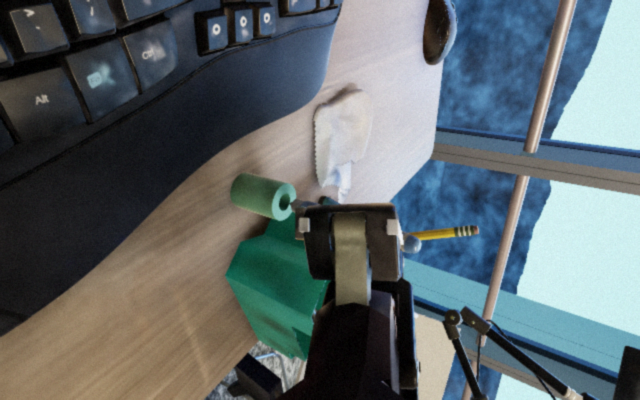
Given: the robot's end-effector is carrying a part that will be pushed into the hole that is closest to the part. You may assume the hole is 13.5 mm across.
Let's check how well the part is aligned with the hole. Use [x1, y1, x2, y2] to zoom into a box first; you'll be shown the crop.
[230, 150, 330, 250]
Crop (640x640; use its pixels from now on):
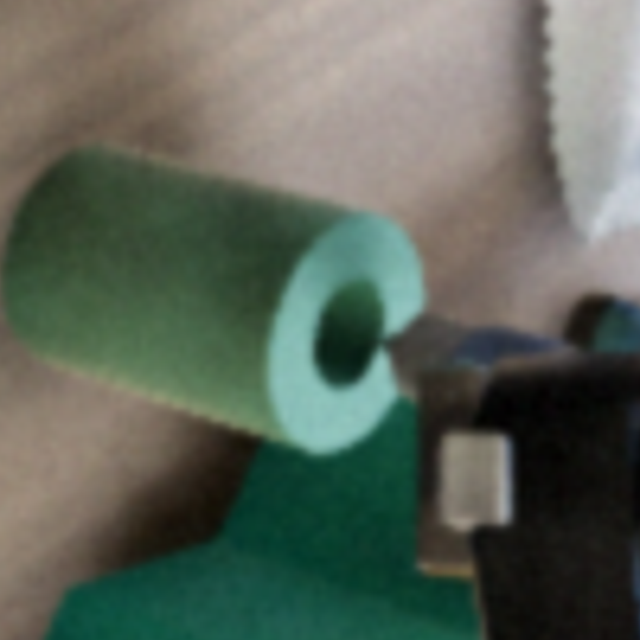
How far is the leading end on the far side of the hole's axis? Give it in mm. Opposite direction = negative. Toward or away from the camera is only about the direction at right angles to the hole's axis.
-1.6
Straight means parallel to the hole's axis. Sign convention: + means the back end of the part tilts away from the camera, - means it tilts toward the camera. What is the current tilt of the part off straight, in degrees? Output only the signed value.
-10.8
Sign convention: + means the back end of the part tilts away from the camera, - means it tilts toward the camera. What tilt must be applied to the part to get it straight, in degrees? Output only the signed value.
+10.8
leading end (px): [386, 343]
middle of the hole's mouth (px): [349, 334]
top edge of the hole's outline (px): [366, 279]
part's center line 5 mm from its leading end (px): [416, 352]
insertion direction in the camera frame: [-0.83, -0.23, 0.50]
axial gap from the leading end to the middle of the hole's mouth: 6.5 mm
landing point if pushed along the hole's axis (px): [342, 329]
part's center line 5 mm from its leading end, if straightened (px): [421, 353]
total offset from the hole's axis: 1.6 mm
